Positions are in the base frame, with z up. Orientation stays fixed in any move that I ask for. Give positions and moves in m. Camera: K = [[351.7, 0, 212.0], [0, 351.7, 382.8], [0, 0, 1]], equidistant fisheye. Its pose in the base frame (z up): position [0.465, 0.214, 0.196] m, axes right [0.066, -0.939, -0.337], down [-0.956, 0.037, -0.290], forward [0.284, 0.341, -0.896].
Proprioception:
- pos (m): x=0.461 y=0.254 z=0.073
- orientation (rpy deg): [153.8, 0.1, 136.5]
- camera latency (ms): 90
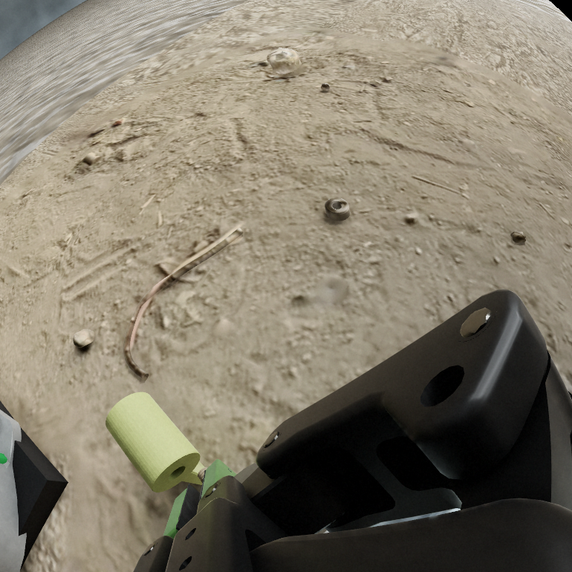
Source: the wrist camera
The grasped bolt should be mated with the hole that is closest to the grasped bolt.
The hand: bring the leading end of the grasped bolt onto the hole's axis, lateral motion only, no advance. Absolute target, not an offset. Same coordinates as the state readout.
x=0.454 y=0.260 z=0.072
